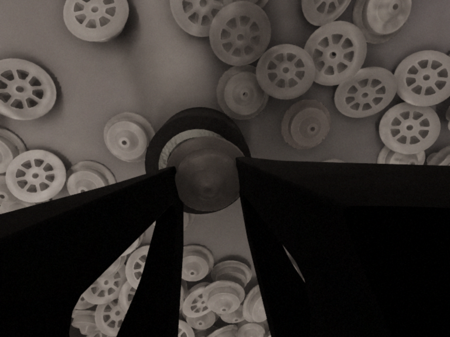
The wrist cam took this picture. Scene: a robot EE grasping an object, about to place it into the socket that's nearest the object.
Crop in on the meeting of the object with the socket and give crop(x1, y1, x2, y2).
crop(110, 40, 310, 240)
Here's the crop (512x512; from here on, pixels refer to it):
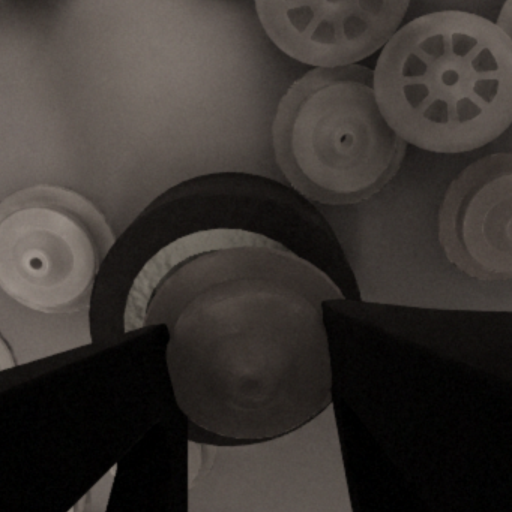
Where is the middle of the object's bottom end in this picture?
x=250, y=343
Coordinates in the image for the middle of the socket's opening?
x=227, y=329
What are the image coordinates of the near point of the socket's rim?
x=235, y=249
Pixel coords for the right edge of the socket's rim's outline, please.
x=309, y=337
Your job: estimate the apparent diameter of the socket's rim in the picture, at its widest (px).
165 px
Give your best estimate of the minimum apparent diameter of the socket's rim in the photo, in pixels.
152 px
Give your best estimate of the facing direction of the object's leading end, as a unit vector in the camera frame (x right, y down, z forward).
[-0.07, -0.45, 0.89]
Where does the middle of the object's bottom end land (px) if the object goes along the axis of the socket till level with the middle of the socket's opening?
x=253, y=273
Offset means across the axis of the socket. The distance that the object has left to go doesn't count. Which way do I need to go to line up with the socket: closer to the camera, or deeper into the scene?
Deeper into the scene.
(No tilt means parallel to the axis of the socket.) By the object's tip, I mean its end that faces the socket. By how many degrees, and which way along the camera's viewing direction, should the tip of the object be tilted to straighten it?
5° away from the camera
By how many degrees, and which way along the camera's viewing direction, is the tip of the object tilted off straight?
5° toward the camera
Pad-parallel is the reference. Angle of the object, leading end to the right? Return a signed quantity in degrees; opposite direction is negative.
0
